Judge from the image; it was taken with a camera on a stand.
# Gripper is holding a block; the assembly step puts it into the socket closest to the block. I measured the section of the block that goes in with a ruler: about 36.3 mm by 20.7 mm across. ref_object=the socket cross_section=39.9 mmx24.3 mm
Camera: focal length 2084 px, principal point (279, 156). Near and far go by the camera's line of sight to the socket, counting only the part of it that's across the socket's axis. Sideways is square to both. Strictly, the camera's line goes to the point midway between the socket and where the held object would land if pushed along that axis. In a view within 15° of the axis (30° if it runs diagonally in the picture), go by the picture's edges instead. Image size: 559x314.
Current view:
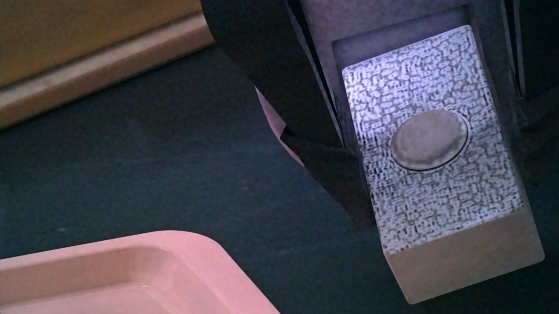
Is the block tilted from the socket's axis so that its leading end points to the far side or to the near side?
near side

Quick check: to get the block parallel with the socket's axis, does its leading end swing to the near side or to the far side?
far side

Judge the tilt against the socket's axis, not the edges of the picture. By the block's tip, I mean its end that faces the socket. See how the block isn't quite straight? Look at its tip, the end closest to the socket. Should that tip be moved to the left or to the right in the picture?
Left

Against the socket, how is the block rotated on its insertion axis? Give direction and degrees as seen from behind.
Anticlockwise 9°

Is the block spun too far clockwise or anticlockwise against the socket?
anticlockwise

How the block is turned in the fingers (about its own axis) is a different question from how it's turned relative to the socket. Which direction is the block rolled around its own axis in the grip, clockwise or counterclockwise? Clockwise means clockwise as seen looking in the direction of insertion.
counterclockwise
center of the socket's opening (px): (410, 60)
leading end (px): (416, 71)
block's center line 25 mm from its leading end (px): (432, 135)
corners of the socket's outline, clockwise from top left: (329, 41), (473, 1), (488, 79), (348, 119)
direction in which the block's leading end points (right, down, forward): [-0.12, -0.69, 0.71]
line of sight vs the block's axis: 43°
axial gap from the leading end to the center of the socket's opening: 7.7 mm
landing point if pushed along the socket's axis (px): (409, 59)
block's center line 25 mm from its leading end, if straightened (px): (437, 111)
